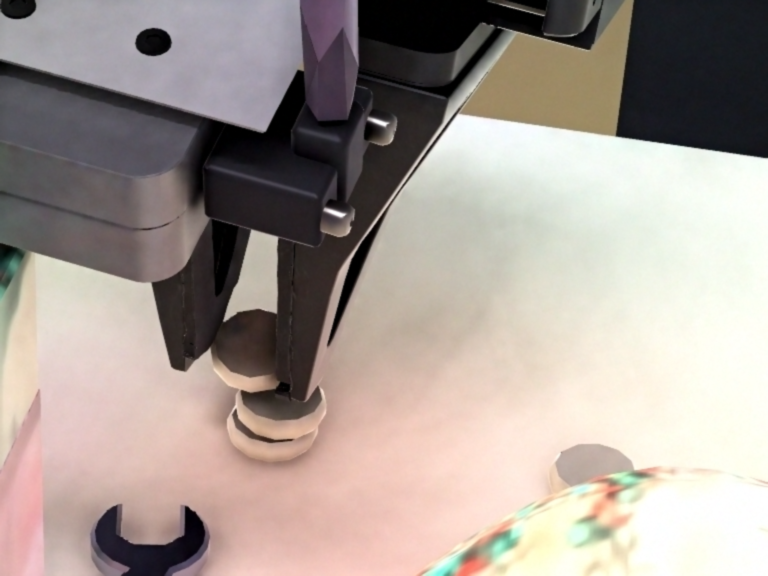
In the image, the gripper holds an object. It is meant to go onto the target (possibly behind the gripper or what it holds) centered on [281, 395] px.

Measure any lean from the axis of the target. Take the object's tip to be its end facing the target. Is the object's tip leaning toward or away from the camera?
It's leaning away from the camera.

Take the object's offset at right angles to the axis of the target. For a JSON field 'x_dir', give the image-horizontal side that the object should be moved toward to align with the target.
right

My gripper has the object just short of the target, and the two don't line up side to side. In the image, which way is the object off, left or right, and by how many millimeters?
Left, 5 mm

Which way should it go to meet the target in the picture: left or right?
Right

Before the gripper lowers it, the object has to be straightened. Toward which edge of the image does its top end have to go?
Right

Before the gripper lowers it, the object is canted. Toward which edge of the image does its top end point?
Left

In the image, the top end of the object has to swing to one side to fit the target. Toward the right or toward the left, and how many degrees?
Toward the right, 4°

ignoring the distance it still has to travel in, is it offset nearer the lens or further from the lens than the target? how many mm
further from the lens, 4 mm

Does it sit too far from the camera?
Yes.
